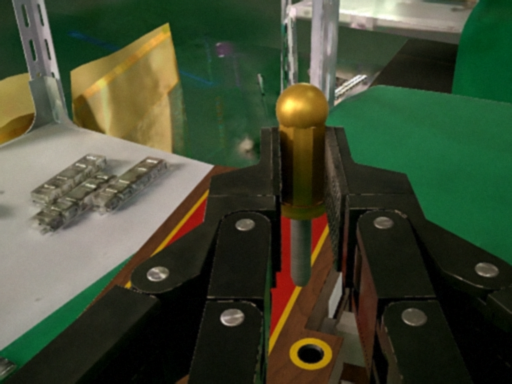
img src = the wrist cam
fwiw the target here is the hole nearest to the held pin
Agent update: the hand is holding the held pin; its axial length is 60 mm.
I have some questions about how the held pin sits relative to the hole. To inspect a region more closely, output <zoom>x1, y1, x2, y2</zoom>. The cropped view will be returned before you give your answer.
<zoom>170, 120, 430, 380</zoom>
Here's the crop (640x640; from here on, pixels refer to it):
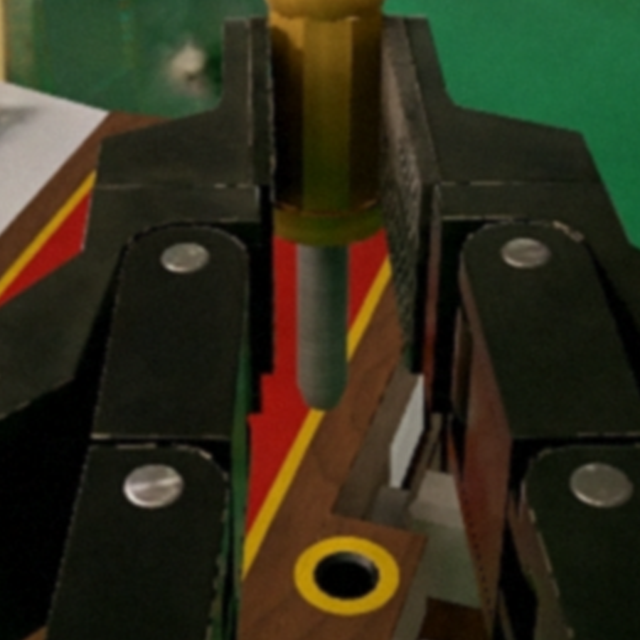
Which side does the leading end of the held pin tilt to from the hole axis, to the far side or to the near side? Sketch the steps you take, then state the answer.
If it were straight, the held pin would be seen about 50° from end-on
It's seen about 59° from end-on
Its back end leans 59 - 50 = 9° to the far side, so its leading end points to the near side
So: near side
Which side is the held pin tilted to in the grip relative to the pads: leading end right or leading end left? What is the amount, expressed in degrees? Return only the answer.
0 degrees
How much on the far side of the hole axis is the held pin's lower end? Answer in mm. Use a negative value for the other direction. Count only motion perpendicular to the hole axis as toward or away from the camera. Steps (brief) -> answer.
Leading end at [322, 403], hole at [346, 574]
Gap along the axis ≈ 22.6 mm
Pushed straight in, it lands at [324, 541]
Its miss has a component of 33.5 px to the far side
Scale that way ≈ 5.78 px/mm
Offset = 33.5 / 5.78 = 5.8 mm
So: +5.8
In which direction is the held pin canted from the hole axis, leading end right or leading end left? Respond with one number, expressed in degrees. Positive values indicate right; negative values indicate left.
-1
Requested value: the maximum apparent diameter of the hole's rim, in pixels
58 px
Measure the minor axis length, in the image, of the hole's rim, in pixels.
43 px
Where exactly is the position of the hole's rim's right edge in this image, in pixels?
[375, 574]
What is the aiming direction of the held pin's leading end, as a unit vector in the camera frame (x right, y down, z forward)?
[0.02, 0.92, 0.38]
